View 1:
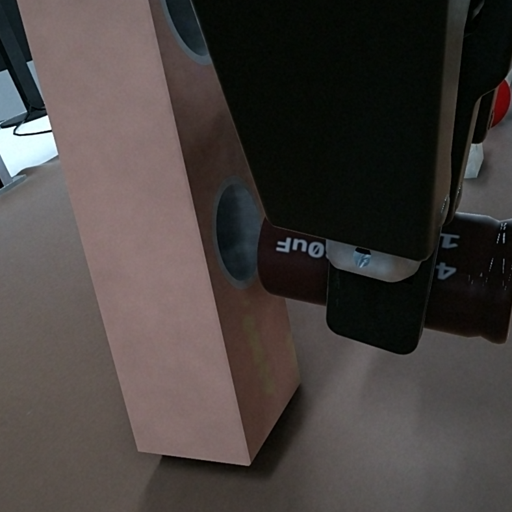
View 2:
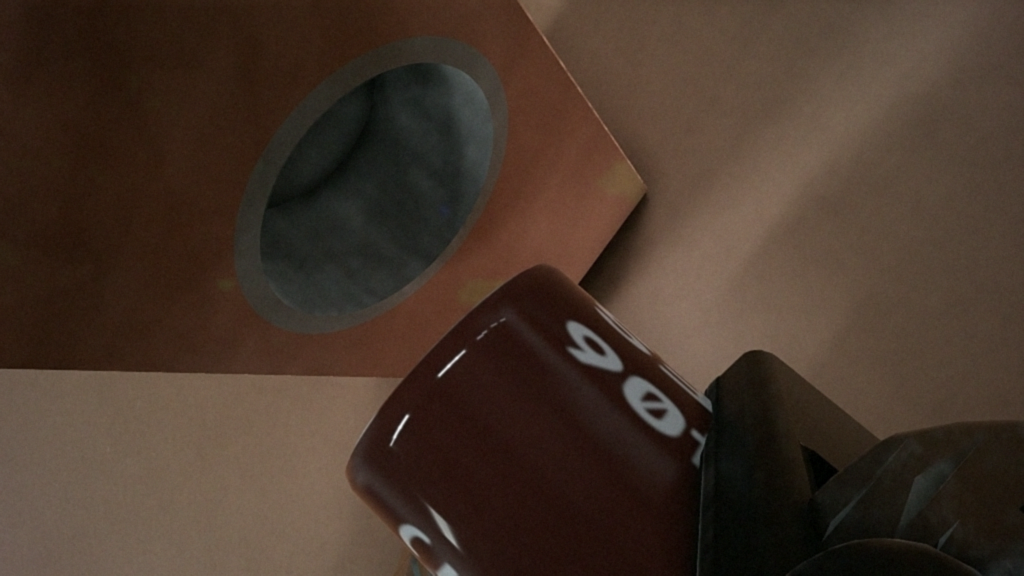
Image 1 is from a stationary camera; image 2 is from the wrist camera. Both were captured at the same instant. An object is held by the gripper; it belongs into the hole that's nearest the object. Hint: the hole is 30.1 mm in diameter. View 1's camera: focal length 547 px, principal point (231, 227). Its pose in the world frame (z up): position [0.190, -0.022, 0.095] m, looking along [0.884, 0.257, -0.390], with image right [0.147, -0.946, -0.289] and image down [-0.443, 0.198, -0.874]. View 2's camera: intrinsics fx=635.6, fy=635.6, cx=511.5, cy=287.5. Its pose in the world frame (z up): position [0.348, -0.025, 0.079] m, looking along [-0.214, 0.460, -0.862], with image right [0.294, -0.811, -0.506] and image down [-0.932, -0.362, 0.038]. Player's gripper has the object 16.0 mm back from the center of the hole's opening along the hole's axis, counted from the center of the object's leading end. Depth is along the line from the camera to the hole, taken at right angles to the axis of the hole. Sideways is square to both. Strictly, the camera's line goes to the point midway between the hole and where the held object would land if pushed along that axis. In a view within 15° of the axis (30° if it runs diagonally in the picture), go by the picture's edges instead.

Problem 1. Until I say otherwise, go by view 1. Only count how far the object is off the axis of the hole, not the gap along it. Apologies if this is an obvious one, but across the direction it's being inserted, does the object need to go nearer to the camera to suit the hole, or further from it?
further
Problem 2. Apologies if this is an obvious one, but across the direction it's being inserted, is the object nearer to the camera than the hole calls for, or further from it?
nearer
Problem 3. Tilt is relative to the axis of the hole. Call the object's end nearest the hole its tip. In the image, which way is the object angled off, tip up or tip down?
Tip up
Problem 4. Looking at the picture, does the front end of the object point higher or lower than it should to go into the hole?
higher
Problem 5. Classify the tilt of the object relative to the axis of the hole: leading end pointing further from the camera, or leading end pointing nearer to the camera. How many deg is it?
further, 1°
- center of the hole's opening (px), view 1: (240, 232)
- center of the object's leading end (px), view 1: (278, 243)
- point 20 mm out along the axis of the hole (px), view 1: (301, 226)
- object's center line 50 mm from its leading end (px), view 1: (469, 275)
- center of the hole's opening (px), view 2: (391, 200)
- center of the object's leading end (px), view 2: (451, 367)
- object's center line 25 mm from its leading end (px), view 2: (644, 551)
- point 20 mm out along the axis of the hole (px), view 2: (529, 313)
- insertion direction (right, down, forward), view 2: [-0.71, -0.58, 0.39]
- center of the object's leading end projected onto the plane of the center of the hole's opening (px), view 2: (352, 276)
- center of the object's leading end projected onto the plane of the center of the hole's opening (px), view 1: (228, 247)
